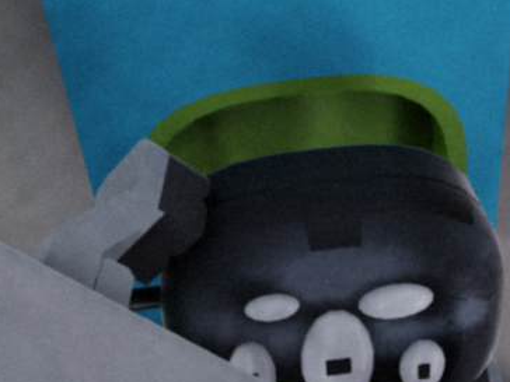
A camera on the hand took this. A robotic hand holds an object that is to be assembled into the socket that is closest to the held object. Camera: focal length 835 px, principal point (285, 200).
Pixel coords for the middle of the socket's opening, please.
(304, 201)
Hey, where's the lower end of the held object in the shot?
(321, 253)
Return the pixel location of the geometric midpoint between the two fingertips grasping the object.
(314, 270)
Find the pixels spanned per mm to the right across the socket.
4.3
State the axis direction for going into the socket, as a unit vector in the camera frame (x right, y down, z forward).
[-0.12, -0.58, 0.81]
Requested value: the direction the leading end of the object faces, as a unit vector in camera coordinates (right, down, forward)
[-0.10, -0.55, 0.83]
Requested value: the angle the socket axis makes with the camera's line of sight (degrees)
37°
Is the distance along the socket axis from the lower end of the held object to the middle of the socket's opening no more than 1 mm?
no
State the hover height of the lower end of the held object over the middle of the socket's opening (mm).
20.7 mm
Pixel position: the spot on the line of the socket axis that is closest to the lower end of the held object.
(317, 258)
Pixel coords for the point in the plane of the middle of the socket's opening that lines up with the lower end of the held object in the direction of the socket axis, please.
(307, 197)
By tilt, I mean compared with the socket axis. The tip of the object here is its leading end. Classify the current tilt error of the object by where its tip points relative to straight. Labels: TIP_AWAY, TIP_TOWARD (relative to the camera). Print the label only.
TIP_AWAY
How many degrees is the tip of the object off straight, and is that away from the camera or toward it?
3°, away from the camera
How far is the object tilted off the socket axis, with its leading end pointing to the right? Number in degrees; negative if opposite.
1
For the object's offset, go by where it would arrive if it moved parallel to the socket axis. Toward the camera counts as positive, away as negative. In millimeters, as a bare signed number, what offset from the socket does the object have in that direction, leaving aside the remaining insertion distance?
0.9
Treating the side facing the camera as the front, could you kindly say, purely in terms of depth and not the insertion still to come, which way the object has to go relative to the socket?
Toward the back
